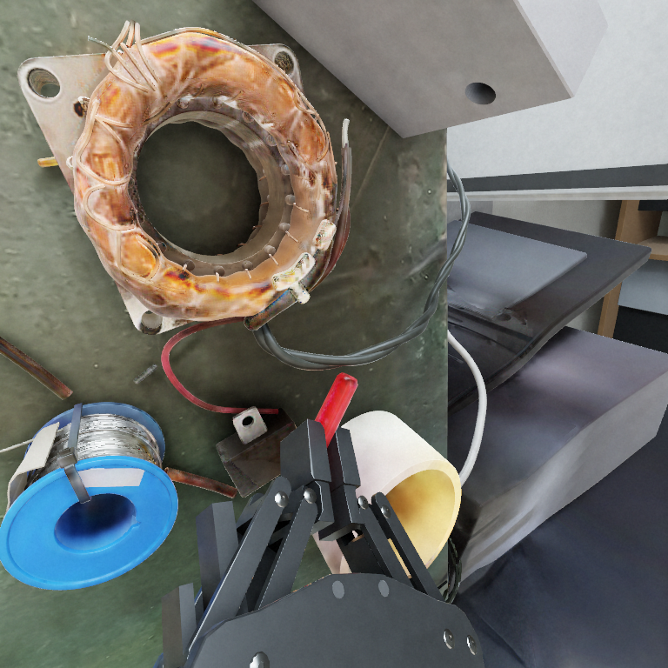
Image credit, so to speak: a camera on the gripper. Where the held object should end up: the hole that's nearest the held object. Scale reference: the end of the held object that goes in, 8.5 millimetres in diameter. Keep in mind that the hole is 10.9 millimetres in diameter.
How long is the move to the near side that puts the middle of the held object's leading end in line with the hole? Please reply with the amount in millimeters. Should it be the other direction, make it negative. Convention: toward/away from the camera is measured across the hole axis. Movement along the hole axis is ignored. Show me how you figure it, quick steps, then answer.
Leading end at (349, 376), hole at (480, 93)
Gap along the axis ≈ 108.8 mm
Pushed straight in, it lands at (481, 87)
Its miss has a component of 6.8 px to the near side
Scale that way ≈ 2.04 px/mm
Offset = 6.8 / 2.04 = 3.3 mm
So: -3.3
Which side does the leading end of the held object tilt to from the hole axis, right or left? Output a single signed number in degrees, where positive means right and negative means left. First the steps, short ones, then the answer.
Leading end at (349, 376)
10 mm back along its center line: (337, 401)
If it were straight, that would be at (337, 401)
The difference has a component of 0.5 px left
At about 2.77 px/mm, that's 0.5 / 2.77 = 0.2 mm
Its tail end leans asin(0.2 / 10) = 1° that way, so its leading end points right
So: 1
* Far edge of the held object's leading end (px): (350, 374)
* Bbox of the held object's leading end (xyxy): [338, 371, 359, 381]
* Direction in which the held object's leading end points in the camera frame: [0.43, -0.90, -0.07]
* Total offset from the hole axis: 3.4 mm
